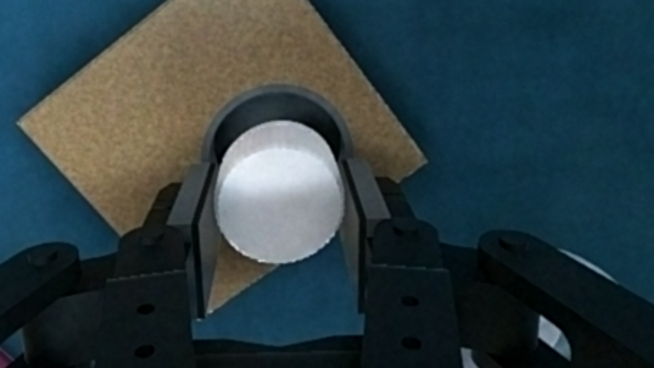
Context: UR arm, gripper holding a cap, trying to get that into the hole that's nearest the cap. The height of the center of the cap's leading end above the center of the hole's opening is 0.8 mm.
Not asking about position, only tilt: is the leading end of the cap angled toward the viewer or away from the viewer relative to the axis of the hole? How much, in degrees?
0°
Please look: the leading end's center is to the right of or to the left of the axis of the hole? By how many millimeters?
0.3 mm right
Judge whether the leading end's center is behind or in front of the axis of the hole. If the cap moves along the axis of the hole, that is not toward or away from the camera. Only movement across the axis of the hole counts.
behind
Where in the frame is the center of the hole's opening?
[277, 157]
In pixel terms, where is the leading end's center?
[278, 176]
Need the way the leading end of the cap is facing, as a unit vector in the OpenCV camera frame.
[-0.02, -0.24, 0.97]
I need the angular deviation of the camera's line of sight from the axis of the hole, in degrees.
20
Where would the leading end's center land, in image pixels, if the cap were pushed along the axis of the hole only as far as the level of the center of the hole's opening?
[278, 174]
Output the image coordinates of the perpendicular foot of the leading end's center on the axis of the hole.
[277, 158]
